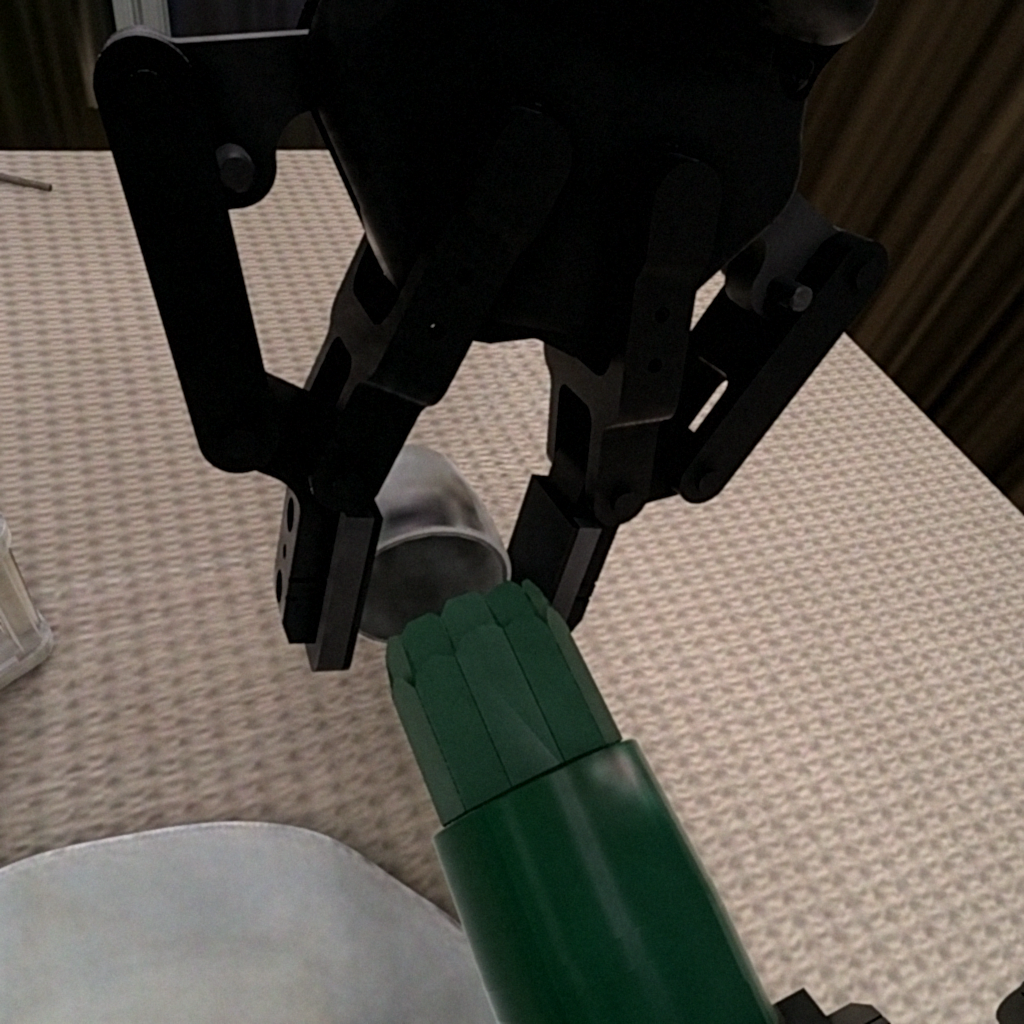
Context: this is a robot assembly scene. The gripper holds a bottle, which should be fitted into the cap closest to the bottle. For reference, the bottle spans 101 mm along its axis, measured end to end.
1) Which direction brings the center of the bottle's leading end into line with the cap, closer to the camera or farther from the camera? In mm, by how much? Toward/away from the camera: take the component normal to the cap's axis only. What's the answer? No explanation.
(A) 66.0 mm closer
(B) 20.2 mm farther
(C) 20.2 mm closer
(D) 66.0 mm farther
B

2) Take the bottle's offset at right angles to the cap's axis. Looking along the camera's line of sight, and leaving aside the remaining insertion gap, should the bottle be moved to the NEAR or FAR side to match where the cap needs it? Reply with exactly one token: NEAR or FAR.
FAR

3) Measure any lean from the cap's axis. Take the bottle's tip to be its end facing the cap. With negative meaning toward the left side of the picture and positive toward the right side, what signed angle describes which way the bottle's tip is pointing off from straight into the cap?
-7°

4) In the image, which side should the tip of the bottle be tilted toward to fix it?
Right

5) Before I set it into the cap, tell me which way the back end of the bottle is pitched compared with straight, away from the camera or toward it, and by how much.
Away from the camera by 21°

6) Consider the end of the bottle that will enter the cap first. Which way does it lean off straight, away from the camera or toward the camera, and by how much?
Toward the camera, 21°
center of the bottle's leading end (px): (460, 619)
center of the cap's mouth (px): (426, 591)
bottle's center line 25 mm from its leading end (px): (519, 751)
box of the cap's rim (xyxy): [346, 535, 501, 641]
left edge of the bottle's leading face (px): (381, 654)
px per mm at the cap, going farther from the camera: 2.9
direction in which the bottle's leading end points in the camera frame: [-0.42, -0.84, 0.35]

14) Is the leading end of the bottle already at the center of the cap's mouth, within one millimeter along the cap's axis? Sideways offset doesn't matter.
no
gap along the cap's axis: 24.9 mm
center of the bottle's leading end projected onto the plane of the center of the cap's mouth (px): (431, 522)
